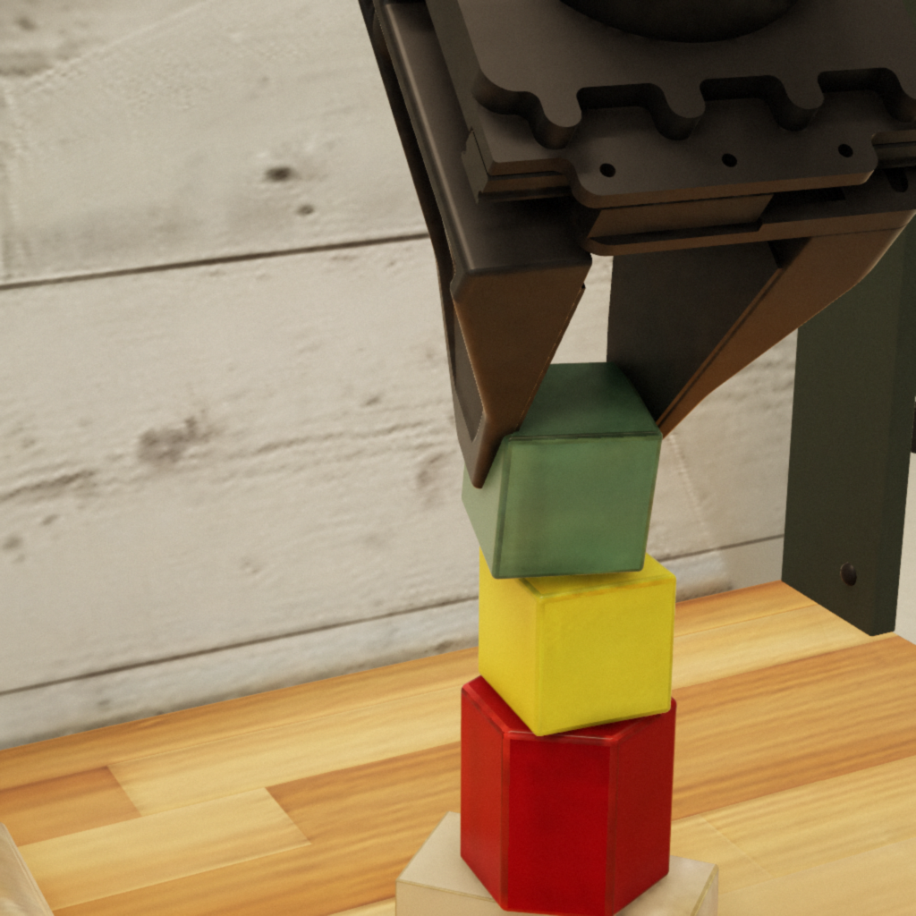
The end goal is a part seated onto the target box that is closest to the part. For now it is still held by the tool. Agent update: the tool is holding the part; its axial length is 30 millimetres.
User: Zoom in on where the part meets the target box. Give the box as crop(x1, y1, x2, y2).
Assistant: crop(270, 240, 710, 680)
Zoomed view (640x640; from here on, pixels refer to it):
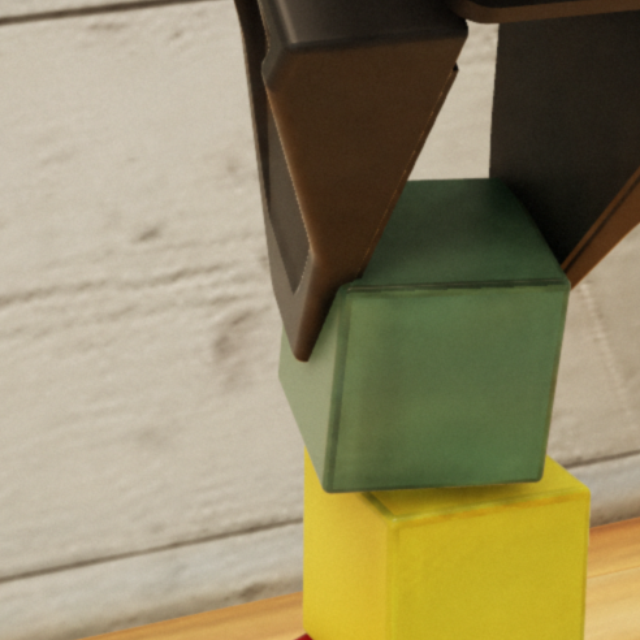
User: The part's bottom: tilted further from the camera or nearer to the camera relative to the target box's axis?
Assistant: further
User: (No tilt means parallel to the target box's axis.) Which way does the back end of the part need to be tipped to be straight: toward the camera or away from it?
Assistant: The back end needs to be tipped away from the camera.
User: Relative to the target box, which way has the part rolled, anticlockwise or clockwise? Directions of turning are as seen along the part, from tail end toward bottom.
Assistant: clockwise
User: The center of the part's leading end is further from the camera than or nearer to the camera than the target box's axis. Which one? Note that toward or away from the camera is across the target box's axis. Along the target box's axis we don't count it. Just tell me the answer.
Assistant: nearer
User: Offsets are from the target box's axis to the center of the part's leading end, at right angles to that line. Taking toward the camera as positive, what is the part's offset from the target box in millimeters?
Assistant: 1.1 mm
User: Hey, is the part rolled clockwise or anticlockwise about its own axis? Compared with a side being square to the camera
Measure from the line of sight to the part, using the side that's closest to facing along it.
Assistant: anticlockwise
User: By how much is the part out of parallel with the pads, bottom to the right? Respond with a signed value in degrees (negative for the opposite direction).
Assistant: -0.2
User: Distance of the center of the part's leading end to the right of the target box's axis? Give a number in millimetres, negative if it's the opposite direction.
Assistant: -5.3
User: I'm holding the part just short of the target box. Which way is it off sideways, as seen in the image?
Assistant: Left.
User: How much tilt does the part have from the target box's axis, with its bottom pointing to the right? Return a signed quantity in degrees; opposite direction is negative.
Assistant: -4.7
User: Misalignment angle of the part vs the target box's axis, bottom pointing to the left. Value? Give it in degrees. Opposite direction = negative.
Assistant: 4.7
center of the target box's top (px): (446, 460)
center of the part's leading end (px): (406, 431)
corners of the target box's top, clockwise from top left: (303, 435), (497, 406), (594, 487), (390, 520)
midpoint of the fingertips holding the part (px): (392, 307)
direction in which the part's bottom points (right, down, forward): [-0.08, 0.86, 0.50]
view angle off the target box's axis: 66.7°
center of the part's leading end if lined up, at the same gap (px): (447, 429)
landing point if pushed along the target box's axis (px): (406, 463)
